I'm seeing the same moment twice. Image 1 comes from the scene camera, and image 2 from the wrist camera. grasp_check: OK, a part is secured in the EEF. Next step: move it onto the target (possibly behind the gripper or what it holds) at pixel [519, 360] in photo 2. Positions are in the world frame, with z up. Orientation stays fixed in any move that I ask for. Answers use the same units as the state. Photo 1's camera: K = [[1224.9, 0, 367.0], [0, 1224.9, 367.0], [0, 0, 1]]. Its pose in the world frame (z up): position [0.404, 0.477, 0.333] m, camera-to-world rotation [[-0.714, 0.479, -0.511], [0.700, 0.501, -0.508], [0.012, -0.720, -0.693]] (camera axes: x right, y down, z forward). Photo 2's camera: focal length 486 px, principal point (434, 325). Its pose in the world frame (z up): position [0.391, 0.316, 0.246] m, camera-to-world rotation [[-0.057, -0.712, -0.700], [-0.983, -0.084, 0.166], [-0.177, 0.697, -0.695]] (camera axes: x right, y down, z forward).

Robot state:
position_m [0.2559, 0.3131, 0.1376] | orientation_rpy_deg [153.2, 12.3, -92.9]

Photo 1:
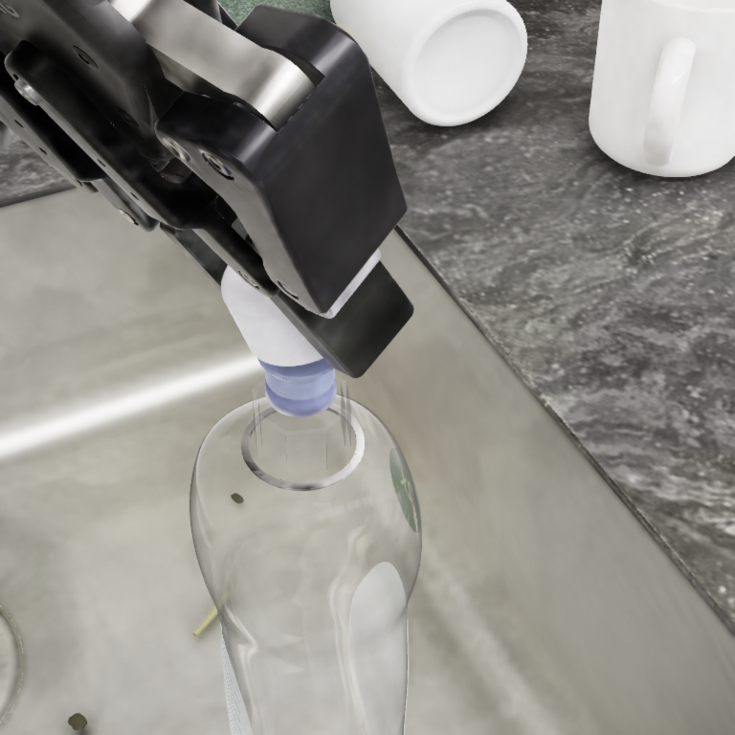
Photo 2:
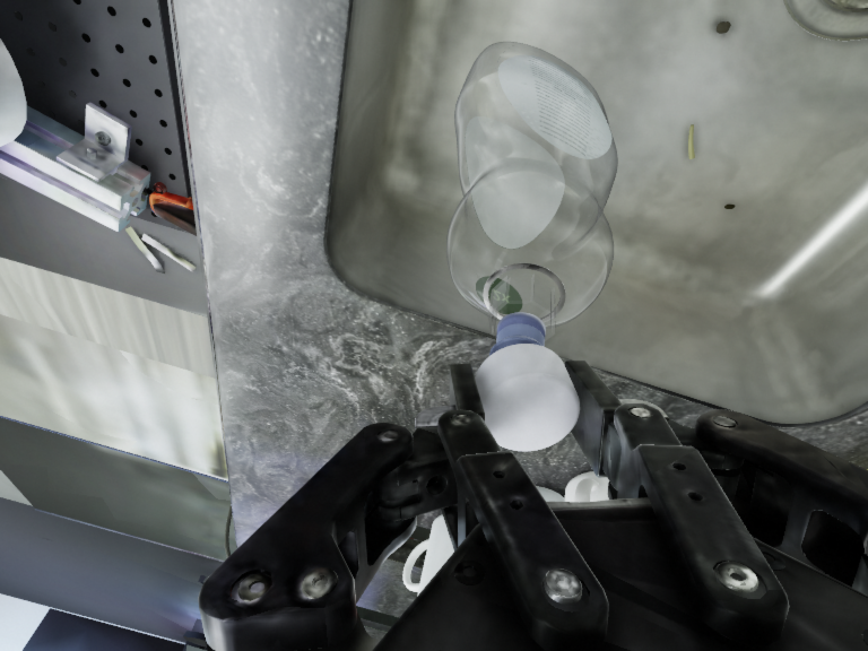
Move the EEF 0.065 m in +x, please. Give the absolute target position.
[0.3209, 0.3131, 0.1376]
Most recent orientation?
[153.2, 12.3, -92.9]
